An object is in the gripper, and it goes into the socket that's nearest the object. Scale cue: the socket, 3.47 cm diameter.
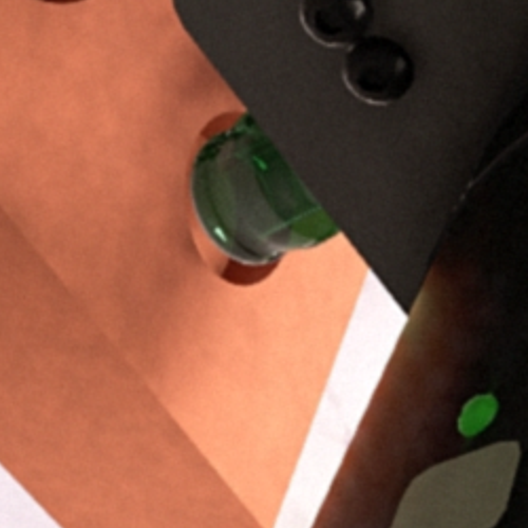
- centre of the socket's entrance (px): [243, 195]
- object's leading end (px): [237, 201]
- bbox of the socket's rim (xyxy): [184, 111, 293, 286]
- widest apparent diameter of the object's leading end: 136 px
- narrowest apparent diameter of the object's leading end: 88 px
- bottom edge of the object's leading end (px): [260, 266]
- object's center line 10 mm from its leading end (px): [279, 179]
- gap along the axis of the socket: 5.5 mm
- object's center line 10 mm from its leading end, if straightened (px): [282, 190]
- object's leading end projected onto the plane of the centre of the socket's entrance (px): [212, 208]
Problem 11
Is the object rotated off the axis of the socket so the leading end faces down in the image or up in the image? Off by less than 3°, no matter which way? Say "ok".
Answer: down
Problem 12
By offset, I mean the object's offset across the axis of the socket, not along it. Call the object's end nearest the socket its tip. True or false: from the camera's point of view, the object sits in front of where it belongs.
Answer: True
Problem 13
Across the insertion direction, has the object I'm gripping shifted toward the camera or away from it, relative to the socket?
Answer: It has shifted toward the camera.
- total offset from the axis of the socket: 10.0 mm
